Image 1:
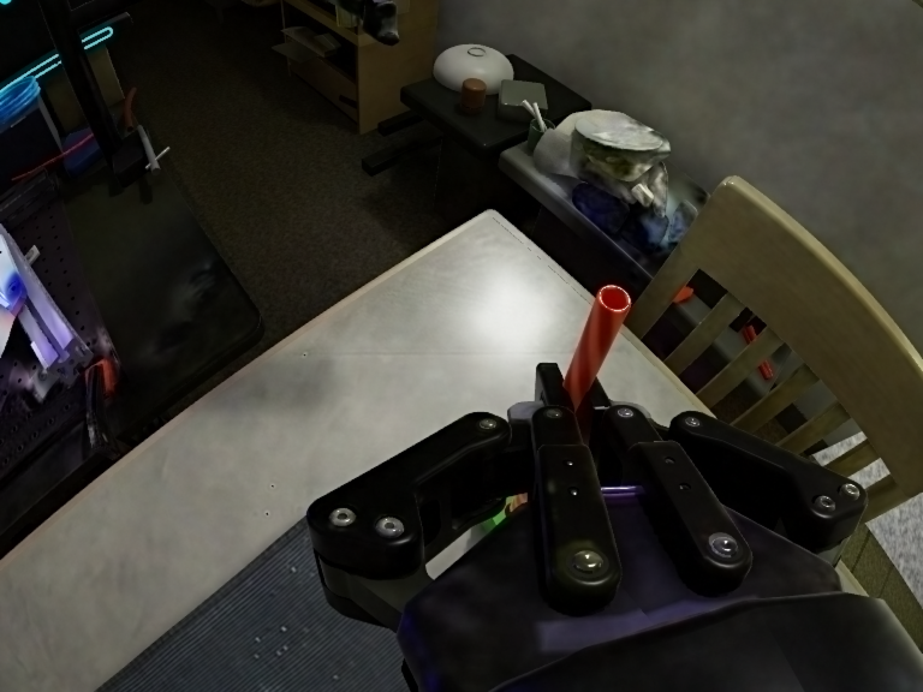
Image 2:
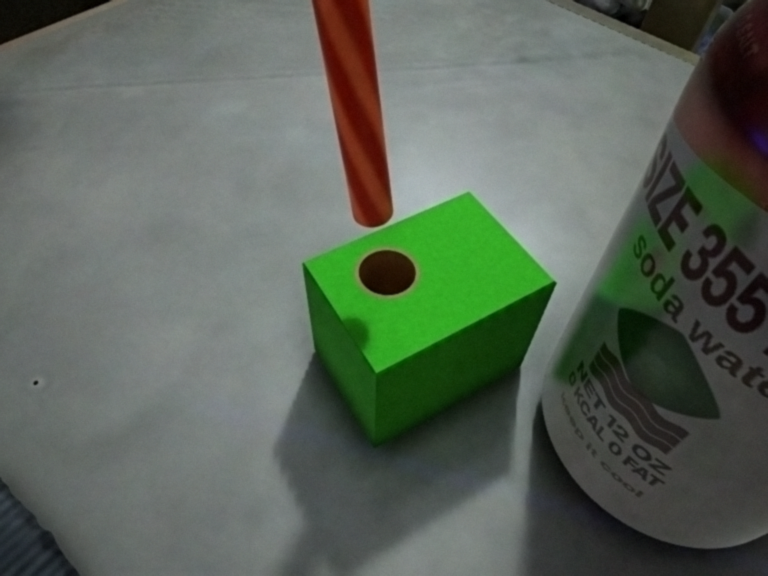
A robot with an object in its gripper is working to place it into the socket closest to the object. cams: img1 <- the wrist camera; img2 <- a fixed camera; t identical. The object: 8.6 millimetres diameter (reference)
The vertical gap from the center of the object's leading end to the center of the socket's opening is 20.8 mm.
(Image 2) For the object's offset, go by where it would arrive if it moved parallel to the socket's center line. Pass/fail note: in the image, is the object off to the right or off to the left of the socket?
Off to the left
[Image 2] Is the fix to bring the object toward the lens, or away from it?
Away from the lens, 1 mm.
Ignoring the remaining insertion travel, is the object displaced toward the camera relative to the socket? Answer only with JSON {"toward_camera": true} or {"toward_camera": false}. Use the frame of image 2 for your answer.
{"toward_camera": true}
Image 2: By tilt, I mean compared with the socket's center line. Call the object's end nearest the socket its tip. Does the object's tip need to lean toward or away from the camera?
It needs to lean away from the camera.
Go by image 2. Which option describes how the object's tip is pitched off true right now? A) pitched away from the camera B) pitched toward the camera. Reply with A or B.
B
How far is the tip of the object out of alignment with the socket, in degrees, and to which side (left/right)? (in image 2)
7 degrees, right
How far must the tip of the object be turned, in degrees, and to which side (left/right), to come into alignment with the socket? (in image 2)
7 degrees, left
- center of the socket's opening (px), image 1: (514, 511)
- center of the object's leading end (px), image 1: (515, 508)
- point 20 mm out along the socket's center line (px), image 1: (520, 507)
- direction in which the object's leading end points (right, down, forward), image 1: [0.00, 0.52, 0.85]
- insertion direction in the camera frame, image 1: [-0.12, 0.46, 0.88]
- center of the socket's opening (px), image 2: (387, 272)
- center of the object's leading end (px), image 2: (373, 214)
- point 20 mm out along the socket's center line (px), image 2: (389, 214)
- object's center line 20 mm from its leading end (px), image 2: (361, 134)
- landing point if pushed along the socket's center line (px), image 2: (372, 274)
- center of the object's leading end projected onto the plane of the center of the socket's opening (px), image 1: (509, 512)
